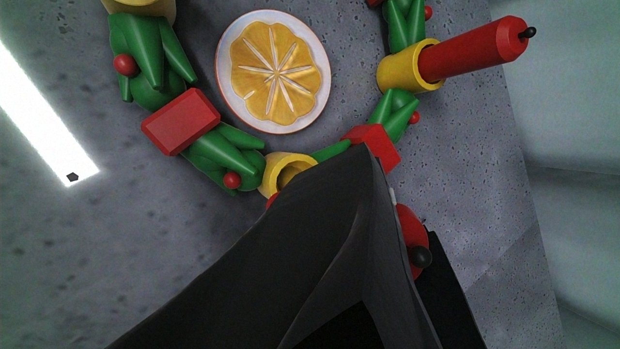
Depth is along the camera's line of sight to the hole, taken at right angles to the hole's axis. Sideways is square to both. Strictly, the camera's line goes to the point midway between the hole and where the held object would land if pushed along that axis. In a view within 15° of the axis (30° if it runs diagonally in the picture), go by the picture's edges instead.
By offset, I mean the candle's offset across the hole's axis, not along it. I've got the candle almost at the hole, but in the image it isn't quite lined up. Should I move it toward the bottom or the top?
top

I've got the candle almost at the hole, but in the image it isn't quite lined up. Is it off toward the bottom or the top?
bottom

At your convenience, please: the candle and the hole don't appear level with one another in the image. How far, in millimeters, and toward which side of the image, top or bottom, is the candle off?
Toward the bottom, 11.3 mm

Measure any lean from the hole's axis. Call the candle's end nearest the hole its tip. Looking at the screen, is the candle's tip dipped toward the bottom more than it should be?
Yes

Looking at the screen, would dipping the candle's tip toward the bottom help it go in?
No

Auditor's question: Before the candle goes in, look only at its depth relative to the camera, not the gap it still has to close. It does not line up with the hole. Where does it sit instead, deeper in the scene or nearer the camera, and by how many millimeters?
Nearer the camera, 4.2 mm
